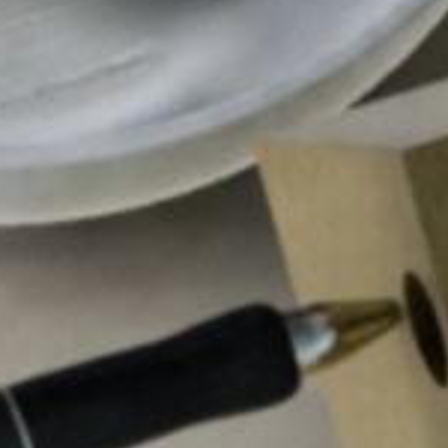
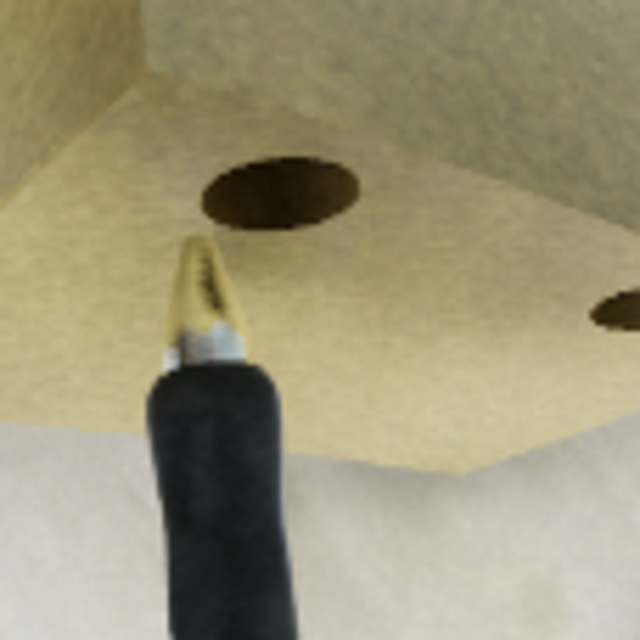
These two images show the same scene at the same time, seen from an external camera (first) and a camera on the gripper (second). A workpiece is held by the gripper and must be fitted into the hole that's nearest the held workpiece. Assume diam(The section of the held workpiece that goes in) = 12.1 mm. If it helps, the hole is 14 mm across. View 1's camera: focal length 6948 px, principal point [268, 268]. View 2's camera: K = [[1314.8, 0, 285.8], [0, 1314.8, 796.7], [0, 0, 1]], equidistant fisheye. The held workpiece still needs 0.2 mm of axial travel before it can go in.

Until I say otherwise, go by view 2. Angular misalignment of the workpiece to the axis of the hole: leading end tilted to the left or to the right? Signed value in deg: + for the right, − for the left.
0

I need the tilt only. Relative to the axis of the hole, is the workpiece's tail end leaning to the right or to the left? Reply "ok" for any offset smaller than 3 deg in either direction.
ok

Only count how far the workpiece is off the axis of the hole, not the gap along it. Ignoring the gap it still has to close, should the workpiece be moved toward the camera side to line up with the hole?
Yes

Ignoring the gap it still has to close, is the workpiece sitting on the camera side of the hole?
No
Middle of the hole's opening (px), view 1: [426, 329]
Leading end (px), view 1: [399, 310]
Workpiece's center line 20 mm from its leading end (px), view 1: [235, 363]
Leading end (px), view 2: [197, 239]
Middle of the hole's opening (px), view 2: [280, 196]
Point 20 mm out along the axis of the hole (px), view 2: [304, 407]
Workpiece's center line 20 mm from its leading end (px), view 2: [216, 443]
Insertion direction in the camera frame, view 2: [-0.10, -0.99, 0.03]
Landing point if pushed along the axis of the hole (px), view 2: [197, 237]
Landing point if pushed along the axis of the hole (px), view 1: [400, 309]
